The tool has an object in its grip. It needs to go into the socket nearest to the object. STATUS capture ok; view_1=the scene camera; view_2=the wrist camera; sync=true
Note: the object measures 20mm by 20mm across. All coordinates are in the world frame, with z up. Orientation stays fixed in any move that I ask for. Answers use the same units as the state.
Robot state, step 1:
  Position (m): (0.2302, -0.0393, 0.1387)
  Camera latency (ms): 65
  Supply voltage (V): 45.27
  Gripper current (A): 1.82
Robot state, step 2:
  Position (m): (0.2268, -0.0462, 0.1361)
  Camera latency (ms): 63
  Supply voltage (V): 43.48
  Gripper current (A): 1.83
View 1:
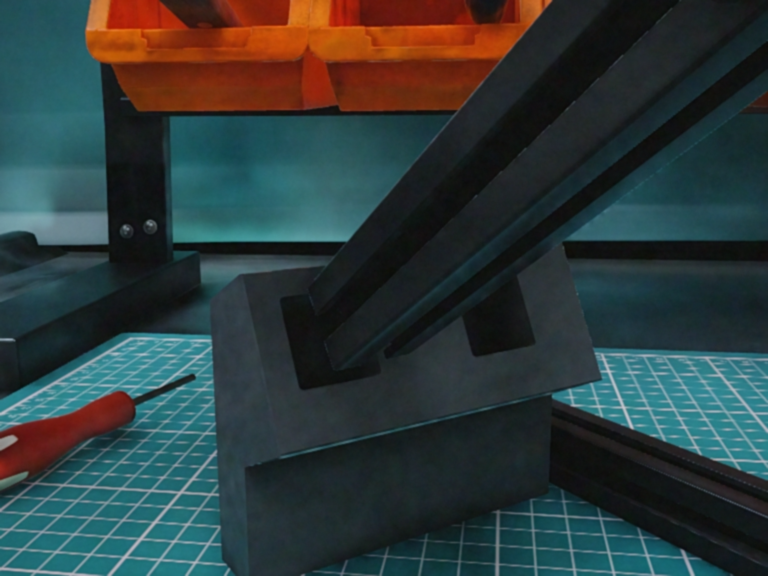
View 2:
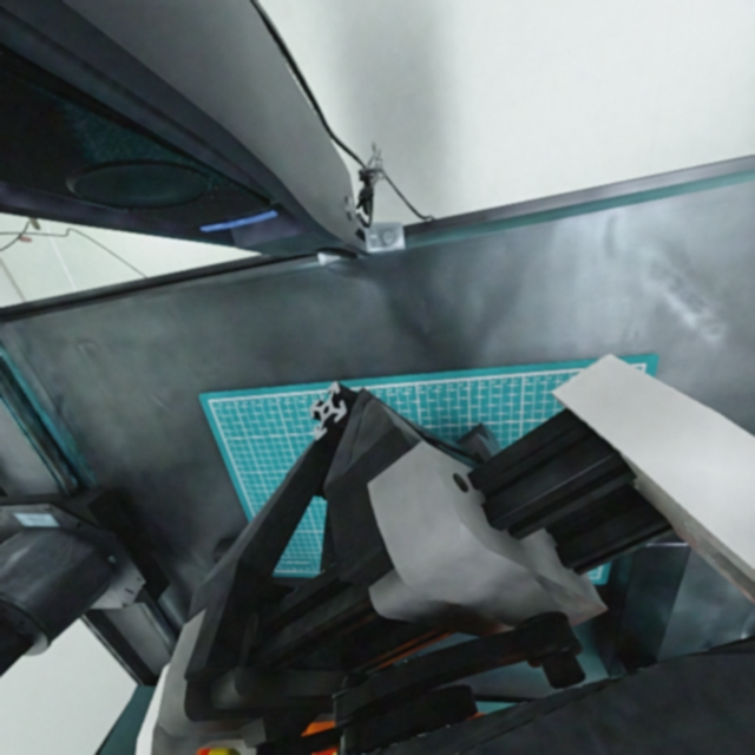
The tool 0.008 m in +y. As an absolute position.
(0.2268, -0.0382, 0.1361)
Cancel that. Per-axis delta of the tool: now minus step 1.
(-0.0034, -0.0069, -0.0026)
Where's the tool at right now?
(0.2268, -0.0462, 0.1361)
